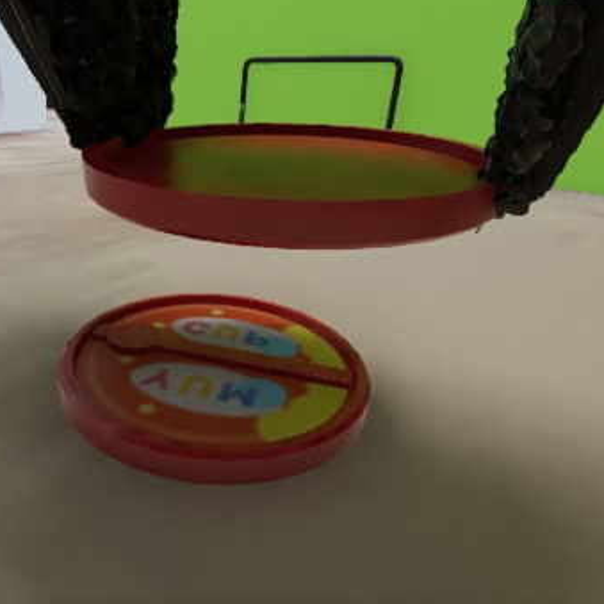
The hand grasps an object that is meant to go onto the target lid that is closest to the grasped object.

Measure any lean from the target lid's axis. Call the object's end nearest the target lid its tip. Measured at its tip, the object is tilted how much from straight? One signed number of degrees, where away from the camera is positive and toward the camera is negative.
+4°

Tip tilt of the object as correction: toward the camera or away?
As correction, the tip should be tilted 4° toward the camera.

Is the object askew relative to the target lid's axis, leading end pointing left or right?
right

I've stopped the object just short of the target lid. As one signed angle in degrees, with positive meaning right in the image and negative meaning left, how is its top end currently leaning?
-2°

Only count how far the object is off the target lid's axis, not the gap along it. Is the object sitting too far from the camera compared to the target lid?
No

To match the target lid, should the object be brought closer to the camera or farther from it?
Farther
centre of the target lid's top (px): (215, 349)
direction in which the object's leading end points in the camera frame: [0.00, 0.90, 0.43]
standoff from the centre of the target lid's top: 29.2 mm
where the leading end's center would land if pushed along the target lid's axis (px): (261, 374)
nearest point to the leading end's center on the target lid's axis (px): (226, 171)
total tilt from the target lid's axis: 5 degrees
